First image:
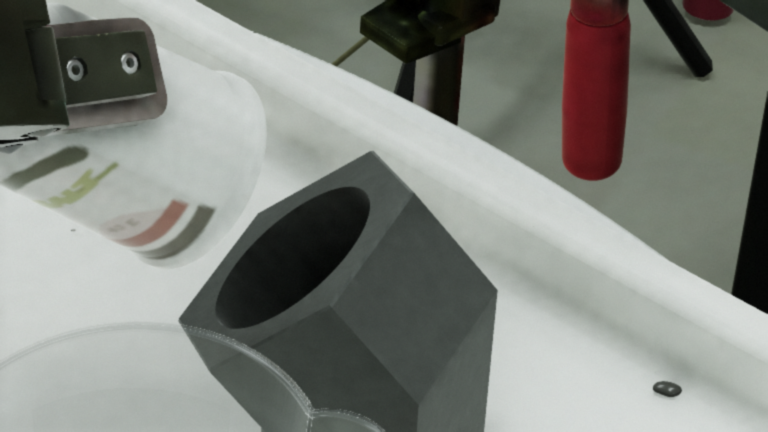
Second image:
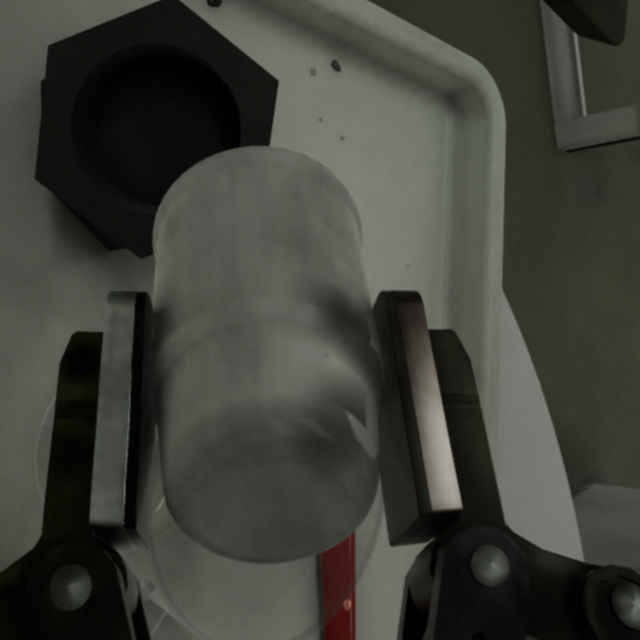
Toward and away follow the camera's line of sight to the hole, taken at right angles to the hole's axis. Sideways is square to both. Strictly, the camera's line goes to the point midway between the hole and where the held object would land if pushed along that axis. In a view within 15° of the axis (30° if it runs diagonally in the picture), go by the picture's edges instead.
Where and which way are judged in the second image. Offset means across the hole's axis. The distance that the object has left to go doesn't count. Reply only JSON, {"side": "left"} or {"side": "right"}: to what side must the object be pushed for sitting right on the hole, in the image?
{"side": "left"}
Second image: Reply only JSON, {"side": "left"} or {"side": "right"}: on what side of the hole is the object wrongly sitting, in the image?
{"side": "right"}
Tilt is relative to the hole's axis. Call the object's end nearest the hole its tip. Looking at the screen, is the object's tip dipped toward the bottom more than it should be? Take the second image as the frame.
No
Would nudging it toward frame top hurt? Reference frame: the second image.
No
